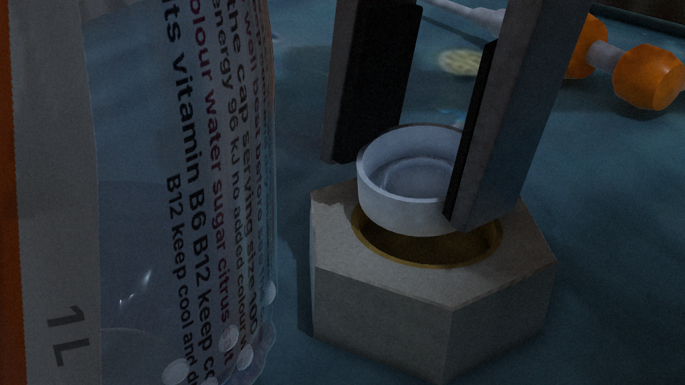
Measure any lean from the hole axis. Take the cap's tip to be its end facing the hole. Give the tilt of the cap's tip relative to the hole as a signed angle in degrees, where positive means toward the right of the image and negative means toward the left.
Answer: +5°

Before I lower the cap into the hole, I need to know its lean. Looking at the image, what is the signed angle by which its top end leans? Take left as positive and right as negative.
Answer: 5°

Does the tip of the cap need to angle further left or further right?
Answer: Further left

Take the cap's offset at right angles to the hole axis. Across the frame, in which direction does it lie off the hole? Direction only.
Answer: left

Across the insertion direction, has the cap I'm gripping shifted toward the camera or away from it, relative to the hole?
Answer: It has shifted away from the camera.

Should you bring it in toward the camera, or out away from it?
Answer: In toward the camera

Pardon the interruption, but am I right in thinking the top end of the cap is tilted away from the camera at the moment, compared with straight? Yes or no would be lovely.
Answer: No

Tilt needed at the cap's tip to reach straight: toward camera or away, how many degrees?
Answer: Toward, 10°

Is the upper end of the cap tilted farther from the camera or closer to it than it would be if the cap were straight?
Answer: closer
